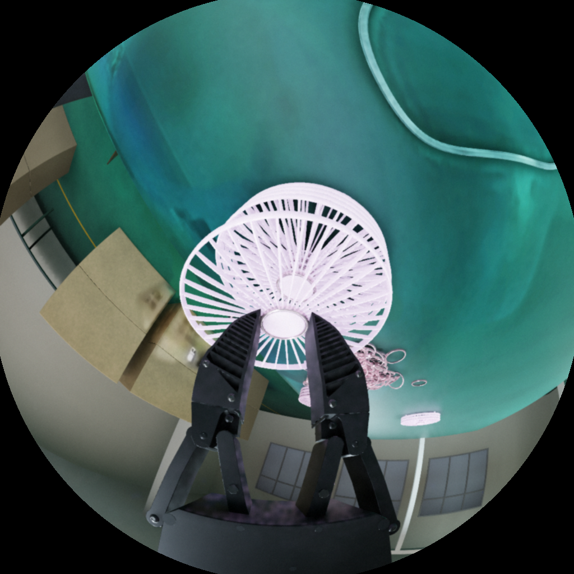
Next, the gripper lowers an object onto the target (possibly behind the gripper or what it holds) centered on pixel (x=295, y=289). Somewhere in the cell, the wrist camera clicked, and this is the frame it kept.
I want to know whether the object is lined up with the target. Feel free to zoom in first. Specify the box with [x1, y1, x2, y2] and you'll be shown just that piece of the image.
[170, 180, 430, 440]
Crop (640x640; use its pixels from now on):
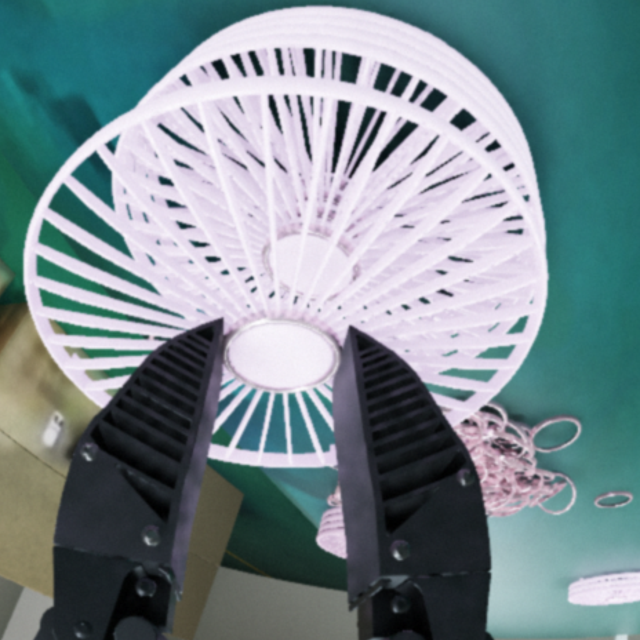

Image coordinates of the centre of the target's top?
(309, 268)

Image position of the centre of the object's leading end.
(282, 325)

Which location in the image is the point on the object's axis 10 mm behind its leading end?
(281, 353)

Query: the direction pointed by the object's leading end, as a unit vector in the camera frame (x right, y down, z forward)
[0.03, -0.65, 0.76]

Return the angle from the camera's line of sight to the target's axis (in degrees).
48

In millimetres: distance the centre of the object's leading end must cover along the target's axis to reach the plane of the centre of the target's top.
24.5 mm

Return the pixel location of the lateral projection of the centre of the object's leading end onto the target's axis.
(288, 331)

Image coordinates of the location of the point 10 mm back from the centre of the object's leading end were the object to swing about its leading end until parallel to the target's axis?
(272, 354)

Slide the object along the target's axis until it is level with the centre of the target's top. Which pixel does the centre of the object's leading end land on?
(304, 263)

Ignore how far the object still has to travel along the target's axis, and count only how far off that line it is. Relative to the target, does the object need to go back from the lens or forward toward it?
Back from the lens, 1.7 mm.

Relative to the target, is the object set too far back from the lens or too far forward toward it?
Too far forward toward the lens, 1.7 mm.

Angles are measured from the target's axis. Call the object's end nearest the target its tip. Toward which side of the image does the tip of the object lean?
Left

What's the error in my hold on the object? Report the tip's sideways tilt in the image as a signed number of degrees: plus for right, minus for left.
-12°

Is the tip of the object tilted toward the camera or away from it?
away

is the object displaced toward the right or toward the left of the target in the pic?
toward the left

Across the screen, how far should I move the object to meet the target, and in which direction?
2.0 mm to the right
